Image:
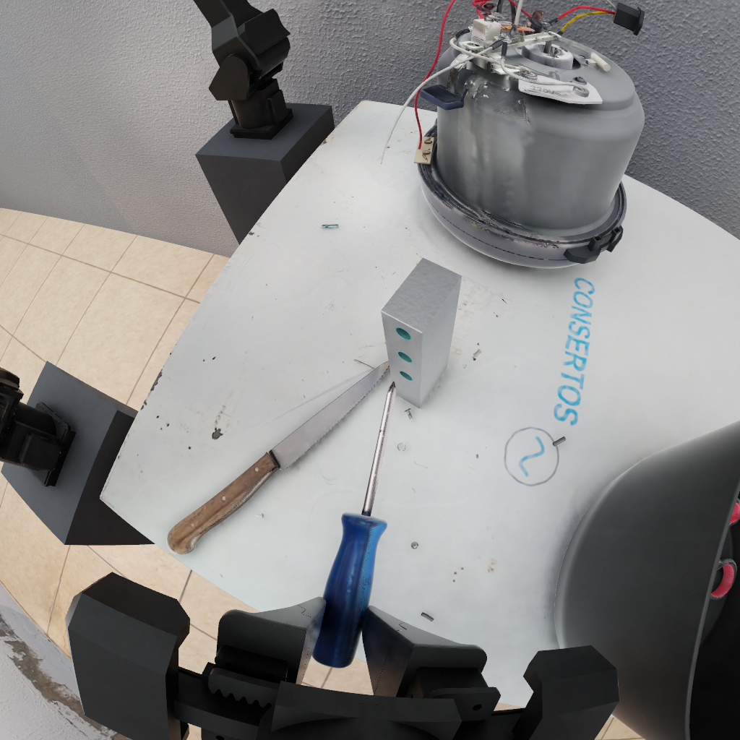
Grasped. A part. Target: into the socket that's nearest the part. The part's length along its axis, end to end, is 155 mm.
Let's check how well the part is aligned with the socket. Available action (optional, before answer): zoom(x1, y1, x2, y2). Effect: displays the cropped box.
zoom(340, 340, 440, 440)
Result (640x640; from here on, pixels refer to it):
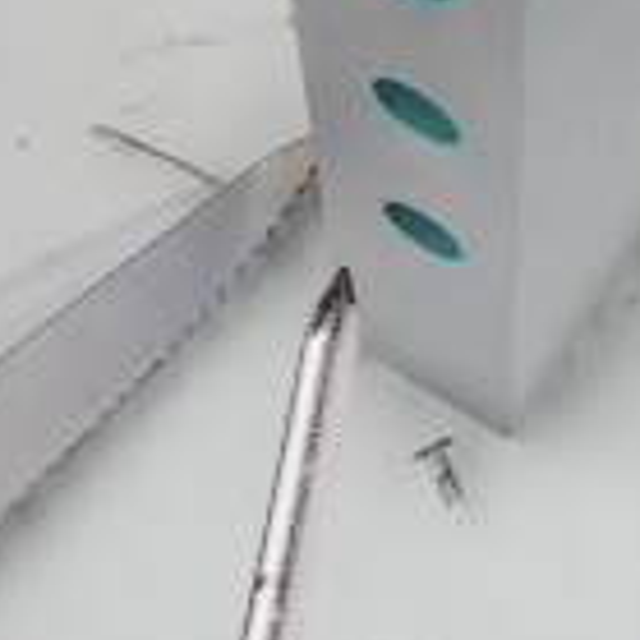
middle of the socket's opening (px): (415, 111)
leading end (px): (345, 268)
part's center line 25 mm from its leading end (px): (284, 566)
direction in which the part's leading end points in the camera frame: [0.21, -0.94, 0.27]
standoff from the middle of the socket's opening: 1.48 cm
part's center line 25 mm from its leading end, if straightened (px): (170, 514)
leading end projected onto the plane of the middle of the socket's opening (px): (443, 130)

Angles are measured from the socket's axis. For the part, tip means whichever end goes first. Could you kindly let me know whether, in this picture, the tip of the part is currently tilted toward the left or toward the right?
The tip is tilted toward the left.

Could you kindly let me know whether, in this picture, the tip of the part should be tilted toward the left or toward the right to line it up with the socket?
The tip should be tilted toward the right.

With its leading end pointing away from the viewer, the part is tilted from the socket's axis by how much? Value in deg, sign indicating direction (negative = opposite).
-1

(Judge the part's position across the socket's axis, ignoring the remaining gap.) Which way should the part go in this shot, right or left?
It should go left.

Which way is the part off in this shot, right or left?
It's off to the right.
